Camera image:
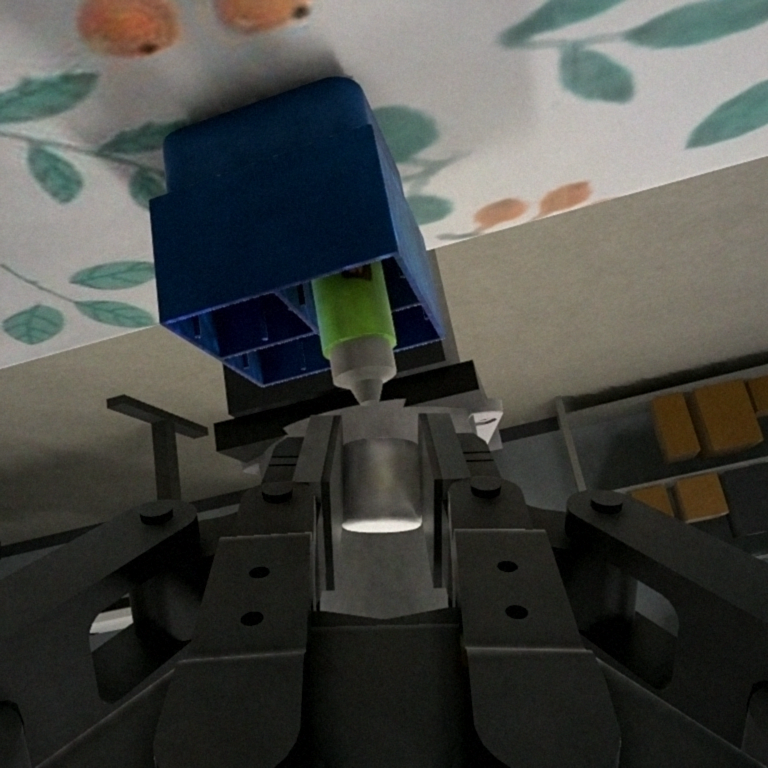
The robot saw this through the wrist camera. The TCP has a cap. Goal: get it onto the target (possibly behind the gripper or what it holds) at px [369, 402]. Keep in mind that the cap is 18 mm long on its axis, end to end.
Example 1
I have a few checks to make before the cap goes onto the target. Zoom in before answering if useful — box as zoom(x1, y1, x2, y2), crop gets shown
zoom(250, 380, 480, 610)
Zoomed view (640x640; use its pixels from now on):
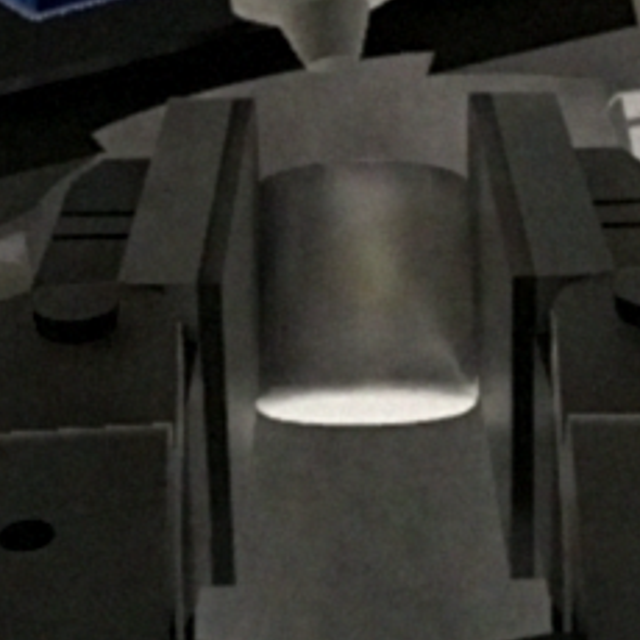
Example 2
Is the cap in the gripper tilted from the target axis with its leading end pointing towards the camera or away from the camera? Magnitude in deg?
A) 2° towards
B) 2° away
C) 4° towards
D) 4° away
B
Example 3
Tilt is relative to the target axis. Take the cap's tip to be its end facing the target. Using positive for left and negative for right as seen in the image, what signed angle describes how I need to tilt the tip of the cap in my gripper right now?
9°
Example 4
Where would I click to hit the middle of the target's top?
[332, 63]
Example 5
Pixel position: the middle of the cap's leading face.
[362, 186]
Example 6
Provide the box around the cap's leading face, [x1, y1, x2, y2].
[254, 158, 469, 211]
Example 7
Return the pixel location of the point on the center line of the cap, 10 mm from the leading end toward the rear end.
[364, 306]
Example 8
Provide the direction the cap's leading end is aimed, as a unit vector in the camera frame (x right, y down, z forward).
[-0.02, -0.94, 0.33]
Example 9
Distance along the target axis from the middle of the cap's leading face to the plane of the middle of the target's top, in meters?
0.0108 m
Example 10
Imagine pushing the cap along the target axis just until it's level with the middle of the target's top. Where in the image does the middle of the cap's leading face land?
[339, 62]
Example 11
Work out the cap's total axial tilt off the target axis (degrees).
9
